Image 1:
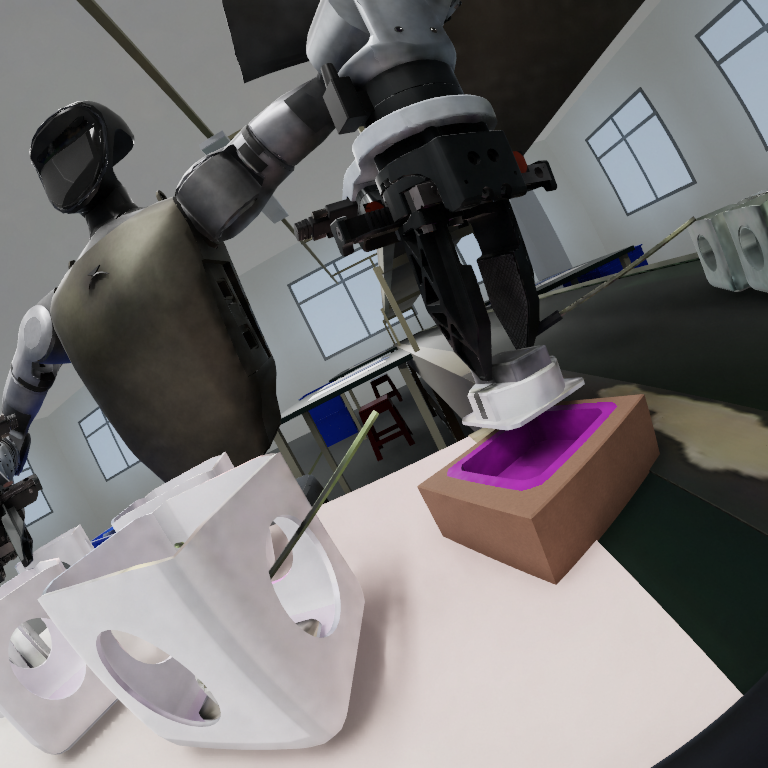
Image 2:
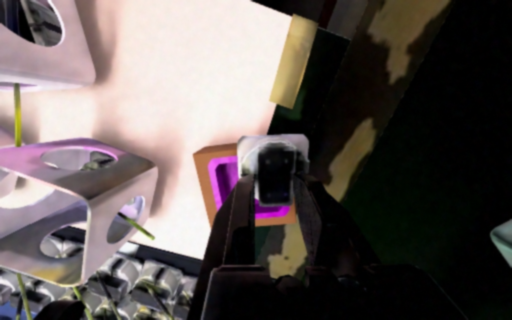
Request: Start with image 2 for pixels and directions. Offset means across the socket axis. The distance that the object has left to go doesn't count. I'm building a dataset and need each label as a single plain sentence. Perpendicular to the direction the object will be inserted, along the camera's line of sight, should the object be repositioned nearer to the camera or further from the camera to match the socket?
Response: It should be repositioned further from the camera.

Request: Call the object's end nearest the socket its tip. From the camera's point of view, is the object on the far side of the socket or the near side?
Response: The near side

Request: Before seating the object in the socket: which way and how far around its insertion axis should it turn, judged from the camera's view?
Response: counterclockwise 6°

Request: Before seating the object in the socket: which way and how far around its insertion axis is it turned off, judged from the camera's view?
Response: clockwise 6°

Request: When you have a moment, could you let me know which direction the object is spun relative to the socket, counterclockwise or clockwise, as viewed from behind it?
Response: Clockwise

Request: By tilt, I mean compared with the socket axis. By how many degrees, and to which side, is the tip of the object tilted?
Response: 3° to the left

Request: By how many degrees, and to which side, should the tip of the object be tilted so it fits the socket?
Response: 3° to the right

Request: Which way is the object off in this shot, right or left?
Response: It's off to the right.

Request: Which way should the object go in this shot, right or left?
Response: It should go left.

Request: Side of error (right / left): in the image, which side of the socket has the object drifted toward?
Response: Right
